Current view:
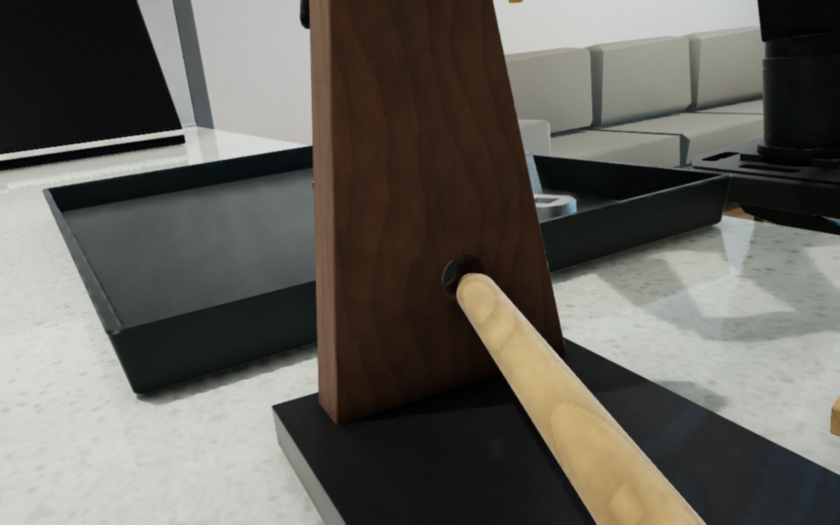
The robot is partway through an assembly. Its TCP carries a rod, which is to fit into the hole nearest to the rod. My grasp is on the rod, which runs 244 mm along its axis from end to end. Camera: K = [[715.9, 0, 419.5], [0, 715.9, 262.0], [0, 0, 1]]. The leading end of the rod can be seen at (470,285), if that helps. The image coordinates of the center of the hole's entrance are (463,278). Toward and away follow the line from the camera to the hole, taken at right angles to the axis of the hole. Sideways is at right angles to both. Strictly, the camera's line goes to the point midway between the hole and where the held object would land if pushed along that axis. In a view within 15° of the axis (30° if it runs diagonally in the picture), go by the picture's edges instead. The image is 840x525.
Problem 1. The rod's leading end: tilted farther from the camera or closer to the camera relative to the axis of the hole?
Farther

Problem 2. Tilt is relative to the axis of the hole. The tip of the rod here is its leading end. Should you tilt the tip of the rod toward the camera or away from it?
toward

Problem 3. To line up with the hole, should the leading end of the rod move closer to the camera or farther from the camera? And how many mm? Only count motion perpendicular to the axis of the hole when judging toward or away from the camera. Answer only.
Farther, 0.5 mm

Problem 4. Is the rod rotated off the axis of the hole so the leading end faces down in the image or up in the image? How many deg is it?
Up, 9°
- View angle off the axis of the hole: 32°
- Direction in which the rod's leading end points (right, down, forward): [-0.13, -0.24, 0.96]
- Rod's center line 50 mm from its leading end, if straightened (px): (645,371)
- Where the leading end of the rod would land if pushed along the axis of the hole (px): (460,280)
